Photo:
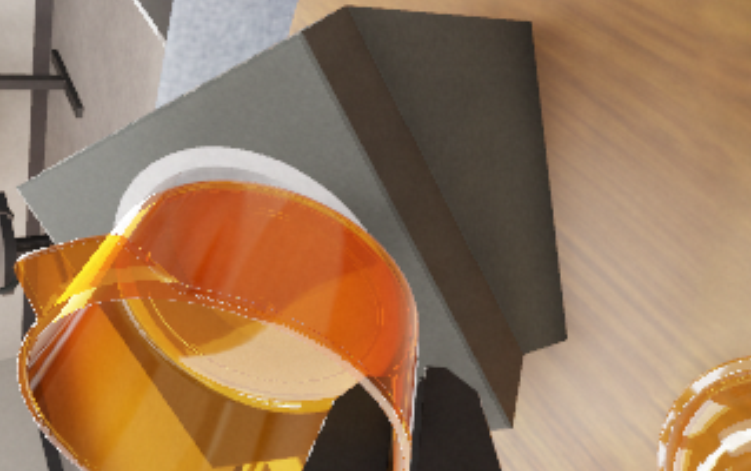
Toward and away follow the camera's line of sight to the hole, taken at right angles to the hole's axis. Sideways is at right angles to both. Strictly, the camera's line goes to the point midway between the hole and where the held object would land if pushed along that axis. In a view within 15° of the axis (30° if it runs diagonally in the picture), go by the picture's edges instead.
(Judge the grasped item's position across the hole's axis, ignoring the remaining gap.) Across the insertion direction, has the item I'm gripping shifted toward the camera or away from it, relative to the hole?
It has shifted toward the camera.

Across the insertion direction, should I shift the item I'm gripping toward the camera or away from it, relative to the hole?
I should shift it away from the camera.

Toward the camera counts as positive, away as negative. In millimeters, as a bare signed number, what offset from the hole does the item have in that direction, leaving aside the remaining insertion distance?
22

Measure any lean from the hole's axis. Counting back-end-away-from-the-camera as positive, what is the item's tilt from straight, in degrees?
3 degrees

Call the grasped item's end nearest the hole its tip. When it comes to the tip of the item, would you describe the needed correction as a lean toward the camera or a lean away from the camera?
Away

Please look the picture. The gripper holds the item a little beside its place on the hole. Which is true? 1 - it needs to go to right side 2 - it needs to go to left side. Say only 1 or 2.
2

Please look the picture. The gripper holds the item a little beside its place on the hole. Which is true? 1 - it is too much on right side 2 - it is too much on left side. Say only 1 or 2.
1

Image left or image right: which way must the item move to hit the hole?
Image left

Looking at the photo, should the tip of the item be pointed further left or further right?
It should be pointed further right.
